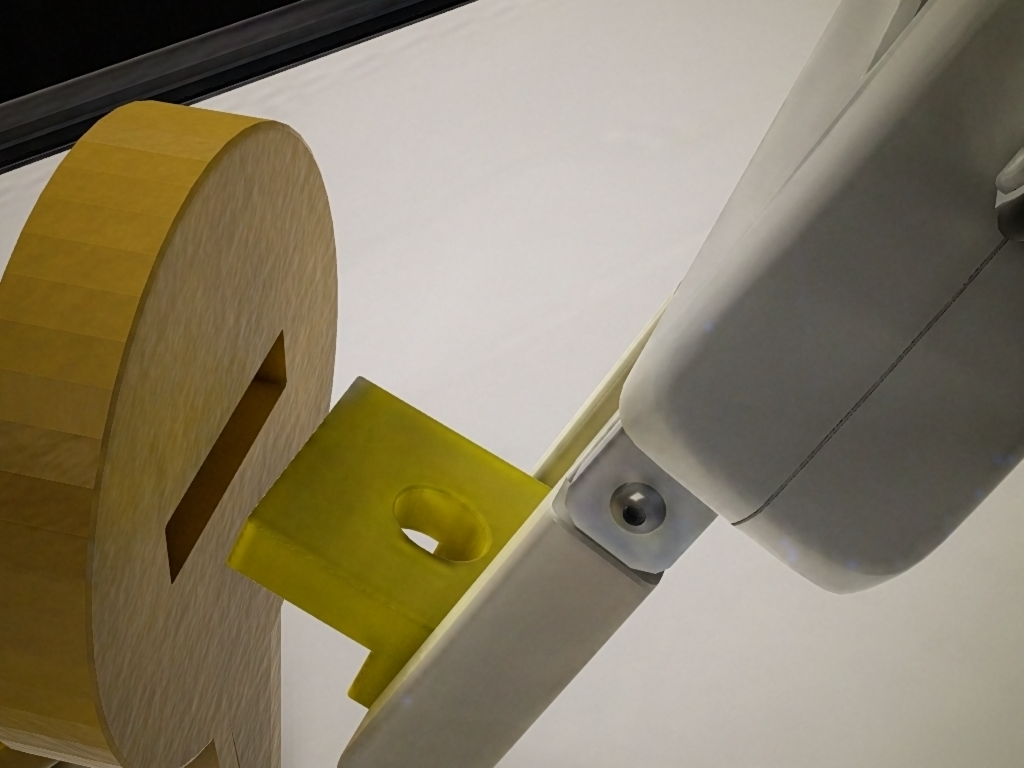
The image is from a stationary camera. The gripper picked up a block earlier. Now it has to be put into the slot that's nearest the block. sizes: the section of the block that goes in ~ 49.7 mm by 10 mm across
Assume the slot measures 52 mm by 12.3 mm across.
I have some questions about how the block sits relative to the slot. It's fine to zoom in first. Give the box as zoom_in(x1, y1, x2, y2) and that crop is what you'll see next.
zoom_in(80, 140, 650, 710)
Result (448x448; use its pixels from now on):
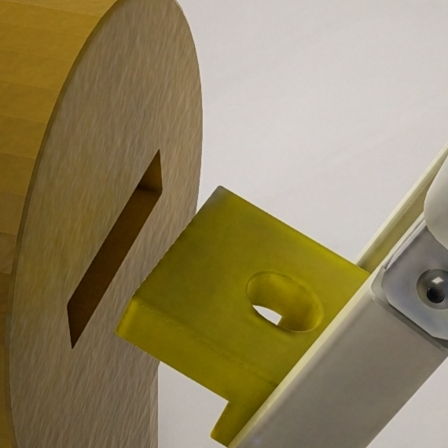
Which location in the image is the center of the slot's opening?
[117, 244]
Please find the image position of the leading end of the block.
[168, 254]
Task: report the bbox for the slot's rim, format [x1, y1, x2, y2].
[66, 147, 162, 350]
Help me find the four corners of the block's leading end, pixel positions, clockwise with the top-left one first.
[219, 183], [202, 217], [112, 333], [130, 297]
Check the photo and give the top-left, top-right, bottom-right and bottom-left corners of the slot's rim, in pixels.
[159, 147], [162, 191], [71, 350], [66, 304]
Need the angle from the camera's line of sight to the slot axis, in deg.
71°
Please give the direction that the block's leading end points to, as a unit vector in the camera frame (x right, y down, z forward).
[-0.86, -0.51, 0.03]
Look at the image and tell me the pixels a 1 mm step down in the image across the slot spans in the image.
4.8
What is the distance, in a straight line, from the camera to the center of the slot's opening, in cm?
38.3 cm
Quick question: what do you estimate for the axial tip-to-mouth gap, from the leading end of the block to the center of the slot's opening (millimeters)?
11.1 mm
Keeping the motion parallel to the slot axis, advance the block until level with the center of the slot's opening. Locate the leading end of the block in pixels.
[117, 244]
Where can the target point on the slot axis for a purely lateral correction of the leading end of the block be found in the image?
[168, 254]
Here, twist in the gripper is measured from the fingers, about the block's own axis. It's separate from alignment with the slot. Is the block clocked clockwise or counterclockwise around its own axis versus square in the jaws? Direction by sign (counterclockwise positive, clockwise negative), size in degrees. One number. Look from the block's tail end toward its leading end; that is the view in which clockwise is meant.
1
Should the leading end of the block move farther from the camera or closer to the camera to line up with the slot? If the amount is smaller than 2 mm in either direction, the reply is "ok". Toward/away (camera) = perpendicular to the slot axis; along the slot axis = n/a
ok
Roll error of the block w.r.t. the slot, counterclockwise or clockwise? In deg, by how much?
Clockwise, 10°
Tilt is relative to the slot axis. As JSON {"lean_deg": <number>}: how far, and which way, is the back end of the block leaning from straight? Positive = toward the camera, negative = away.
{"lean_deg": -11}
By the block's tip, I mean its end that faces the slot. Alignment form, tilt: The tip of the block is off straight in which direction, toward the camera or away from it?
The tip is off straight by 11° toward the camera.
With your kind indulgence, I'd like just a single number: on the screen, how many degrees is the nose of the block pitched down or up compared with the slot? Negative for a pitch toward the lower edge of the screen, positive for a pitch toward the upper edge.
+19°
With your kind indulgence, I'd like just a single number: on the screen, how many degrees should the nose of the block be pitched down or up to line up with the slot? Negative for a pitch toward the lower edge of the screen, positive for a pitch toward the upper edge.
-19°
